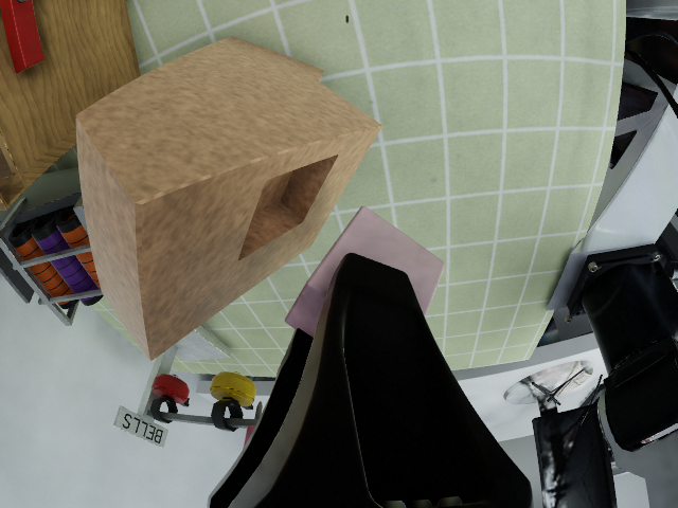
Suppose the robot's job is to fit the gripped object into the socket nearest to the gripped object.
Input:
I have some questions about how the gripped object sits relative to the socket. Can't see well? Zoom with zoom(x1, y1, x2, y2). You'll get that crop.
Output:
zoom(130, 110, 440, 420)
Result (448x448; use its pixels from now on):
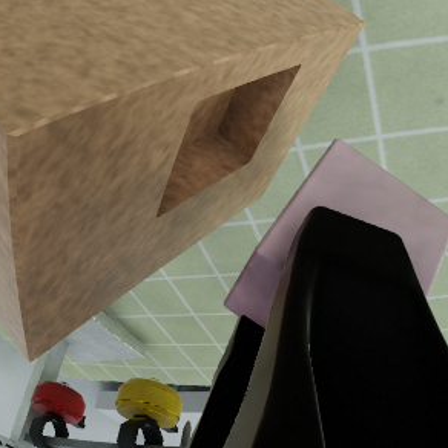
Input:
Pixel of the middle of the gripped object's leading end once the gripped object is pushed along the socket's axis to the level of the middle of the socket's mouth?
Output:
(202, 155)
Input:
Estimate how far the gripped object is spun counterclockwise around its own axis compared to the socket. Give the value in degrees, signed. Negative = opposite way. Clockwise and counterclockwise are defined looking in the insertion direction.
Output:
13
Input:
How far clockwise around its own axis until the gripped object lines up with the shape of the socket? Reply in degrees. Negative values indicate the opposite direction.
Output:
13
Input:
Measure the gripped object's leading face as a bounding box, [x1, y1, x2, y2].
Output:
[220, 134, 337, 306]
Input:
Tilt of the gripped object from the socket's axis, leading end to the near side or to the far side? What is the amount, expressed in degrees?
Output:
near side, 8°
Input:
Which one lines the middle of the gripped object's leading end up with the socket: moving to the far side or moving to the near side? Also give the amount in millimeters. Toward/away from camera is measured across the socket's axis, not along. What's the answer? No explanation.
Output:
far side, 5.7 mm
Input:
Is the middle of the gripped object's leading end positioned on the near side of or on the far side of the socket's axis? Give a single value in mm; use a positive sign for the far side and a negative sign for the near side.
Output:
-5.7
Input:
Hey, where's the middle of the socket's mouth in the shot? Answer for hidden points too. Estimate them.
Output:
(228, 138)
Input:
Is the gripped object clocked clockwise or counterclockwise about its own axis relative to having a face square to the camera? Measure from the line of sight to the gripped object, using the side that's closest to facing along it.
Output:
clockwise
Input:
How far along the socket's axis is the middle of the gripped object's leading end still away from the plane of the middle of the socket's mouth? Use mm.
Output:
24.5 mm
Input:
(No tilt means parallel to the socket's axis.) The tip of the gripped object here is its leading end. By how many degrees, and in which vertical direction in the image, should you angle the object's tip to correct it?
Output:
8° up
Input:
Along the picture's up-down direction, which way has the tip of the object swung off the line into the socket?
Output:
Downward
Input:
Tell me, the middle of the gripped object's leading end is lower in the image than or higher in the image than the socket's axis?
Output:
lower
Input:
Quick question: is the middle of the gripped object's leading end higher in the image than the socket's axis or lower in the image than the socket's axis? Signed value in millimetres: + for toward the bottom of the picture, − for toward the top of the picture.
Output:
7.5
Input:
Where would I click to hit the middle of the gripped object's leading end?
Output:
(276, 224)
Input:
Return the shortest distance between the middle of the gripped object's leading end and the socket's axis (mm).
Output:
9.4 mm
